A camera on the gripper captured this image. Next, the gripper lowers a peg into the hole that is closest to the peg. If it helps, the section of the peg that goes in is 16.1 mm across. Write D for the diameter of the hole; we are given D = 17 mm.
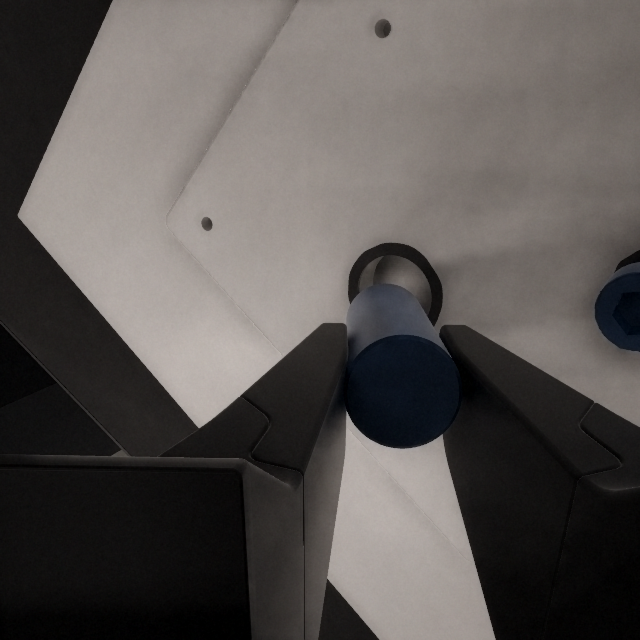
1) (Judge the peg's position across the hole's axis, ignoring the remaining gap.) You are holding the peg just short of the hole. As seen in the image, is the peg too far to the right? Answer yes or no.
Yes
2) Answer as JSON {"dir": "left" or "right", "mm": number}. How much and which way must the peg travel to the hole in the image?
{"dir": "left", "mm": 1.0}
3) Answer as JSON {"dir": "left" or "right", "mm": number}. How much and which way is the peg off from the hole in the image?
{"dir": "right", "mm": 1.0}
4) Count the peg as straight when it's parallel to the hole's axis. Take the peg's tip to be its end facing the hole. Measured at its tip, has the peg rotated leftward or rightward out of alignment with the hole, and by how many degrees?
Leftward, 26°
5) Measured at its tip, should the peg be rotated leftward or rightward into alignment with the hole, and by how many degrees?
Rightward, 26°
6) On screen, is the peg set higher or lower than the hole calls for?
lower
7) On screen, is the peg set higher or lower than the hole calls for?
lower
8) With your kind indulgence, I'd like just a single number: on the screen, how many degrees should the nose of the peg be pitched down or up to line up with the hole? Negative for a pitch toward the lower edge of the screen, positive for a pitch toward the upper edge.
+8°
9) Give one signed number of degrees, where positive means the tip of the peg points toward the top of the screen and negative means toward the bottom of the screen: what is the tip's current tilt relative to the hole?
-8
